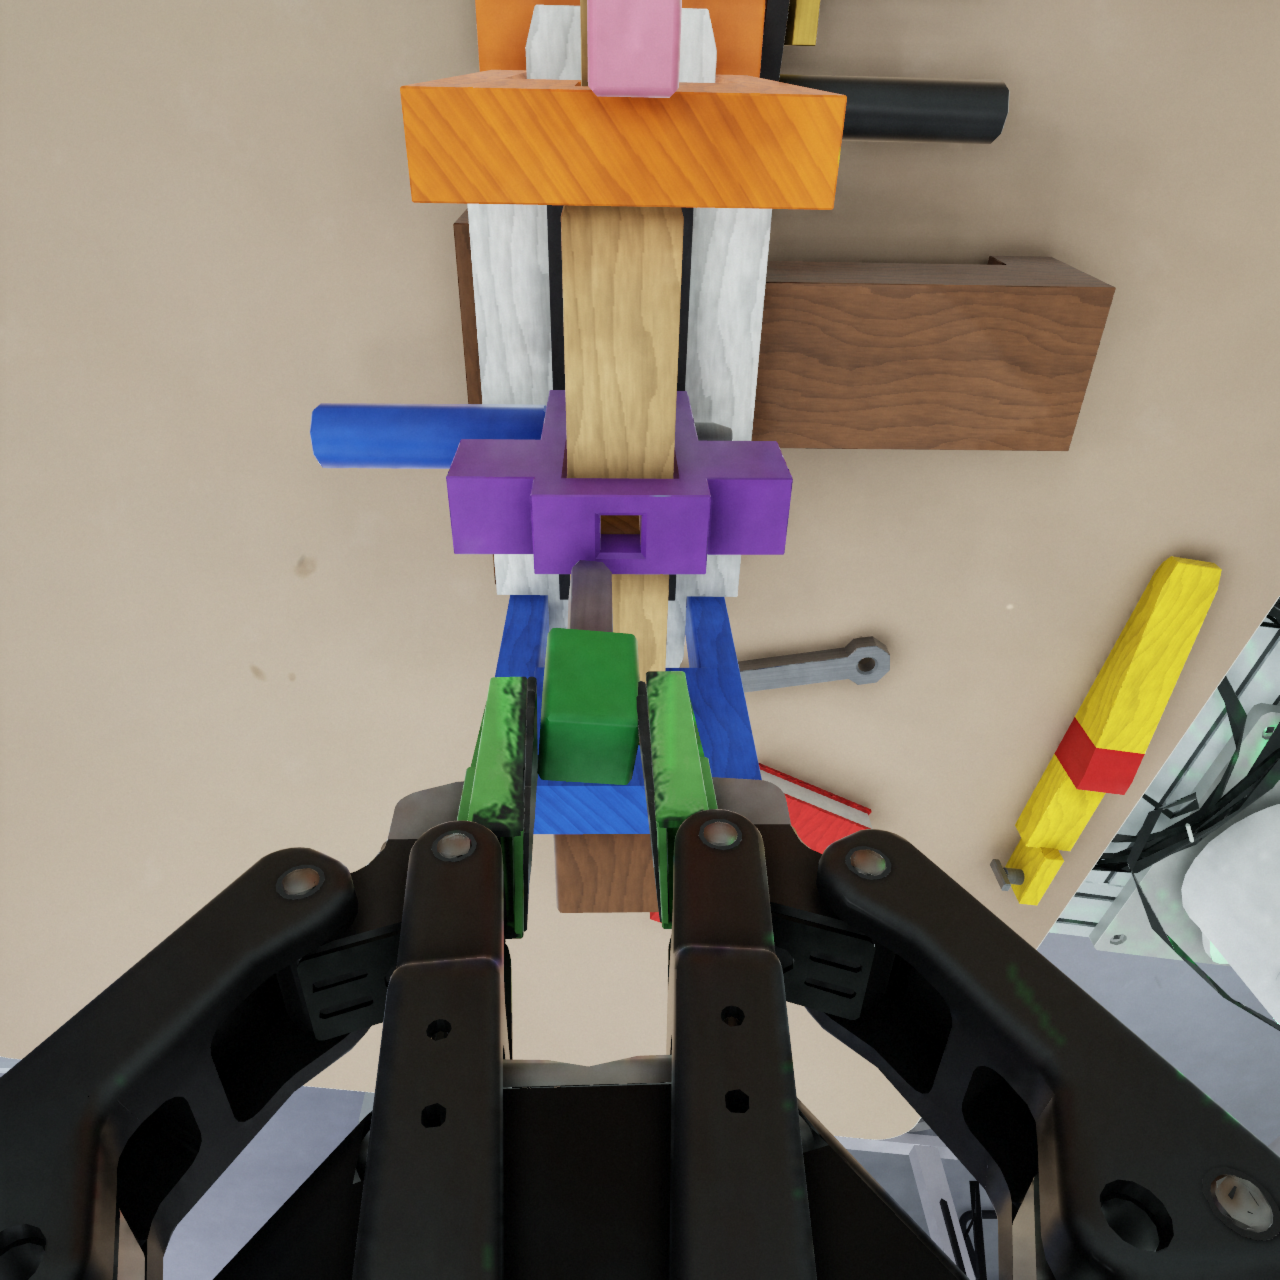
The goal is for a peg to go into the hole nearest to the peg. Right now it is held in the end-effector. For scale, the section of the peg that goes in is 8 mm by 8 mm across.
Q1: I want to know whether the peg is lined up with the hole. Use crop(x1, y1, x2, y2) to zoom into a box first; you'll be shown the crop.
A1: crop(470, 510, 650, 690)
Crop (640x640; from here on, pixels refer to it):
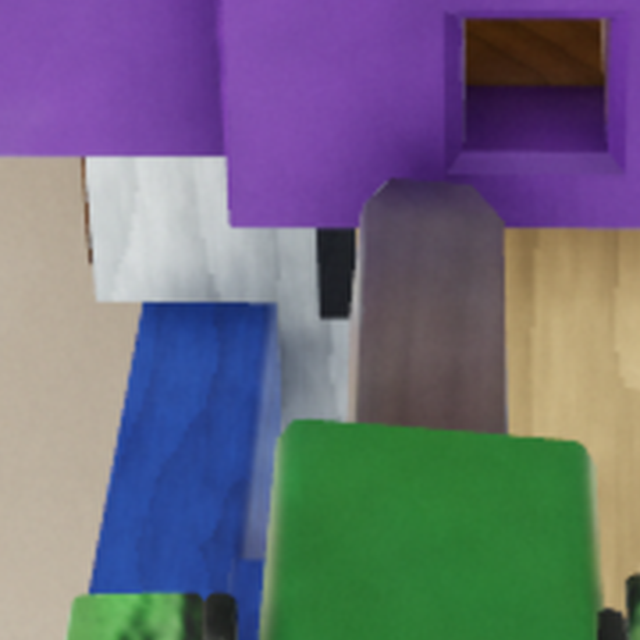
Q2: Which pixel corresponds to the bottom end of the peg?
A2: x=426, y=214
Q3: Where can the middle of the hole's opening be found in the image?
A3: x=535, y=93
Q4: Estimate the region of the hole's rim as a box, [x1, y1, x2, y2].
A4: [453, 18, 618, 165]
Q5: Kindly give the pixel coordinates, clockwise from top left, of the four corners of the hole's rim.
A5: x=453, y=18, x=618, y=19, x=615, y=165, x=455, y=164
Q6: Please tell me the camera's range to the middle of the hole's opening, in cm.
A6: 18.7 cm
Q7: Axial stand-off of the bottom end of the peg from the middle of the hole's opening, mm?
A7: 2 mm
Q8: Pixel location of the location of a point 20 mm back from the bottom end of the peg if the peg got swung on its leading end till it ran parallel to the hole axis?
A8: x=418, y=397
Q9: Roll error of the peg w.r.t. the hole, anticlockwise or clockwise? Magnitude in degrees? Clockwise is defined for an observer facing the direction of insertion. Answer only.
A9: 7° clockwise
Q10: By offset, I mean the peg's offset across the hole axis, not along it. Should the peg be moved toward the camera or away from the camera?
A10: toward the camera
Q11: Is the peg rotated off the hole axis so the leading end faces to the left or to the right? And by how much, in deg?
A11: 1° left
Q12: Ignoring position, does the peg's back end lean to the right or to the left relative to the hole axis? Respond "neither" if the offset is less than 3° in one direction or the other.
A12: neither
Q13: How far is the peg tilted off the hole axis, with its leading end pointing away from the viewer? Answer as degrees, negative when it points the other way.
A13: -7
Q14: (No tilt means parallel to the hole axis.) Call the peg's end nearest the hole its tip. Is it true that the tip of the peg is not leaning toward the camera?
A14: No
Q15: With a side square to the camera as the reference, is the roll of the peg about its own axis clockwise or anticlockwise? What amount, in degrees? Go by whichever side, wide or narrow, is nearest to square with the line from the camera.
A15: 5° clockwise
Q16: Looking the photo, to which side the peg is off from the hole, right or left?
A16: Left
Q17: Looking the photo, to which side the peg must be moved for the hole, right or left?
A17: Right
